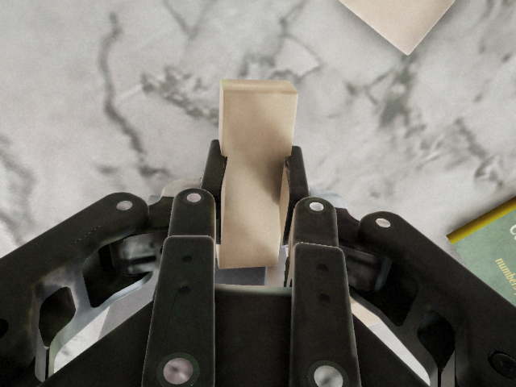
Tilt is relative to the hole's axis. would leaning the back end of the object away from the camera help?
no
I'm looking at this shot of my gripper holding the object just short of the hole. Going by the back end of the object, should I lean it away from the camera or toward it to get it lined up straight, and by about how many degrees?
Toward the camera, 2°
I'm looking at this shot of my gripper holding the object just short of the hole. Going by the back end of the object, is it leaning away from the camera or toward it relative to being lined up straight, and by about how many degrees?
Away from the camera, 2°
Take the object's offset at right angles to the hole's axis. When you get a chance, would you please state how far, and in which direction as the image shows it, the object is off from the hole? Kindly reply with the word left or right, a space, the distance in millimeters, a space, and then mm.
right 4.0 mm
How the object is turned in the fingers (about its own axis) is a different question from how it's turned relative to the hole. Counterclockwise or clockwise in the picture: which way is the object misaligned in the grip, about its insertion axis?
counterclockwise
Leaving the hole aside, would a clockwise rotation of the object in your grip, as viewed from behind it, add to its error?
No
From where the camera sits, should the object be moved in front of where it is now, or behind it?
in front
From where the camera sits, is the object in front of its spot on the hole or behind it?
behind
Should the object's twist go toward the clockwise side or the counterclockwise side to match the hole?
clockwise
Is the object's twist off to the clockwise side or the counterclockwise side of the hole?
counterclockwise
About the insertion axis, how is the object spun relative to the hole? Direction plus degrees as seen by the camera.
CCW 8°
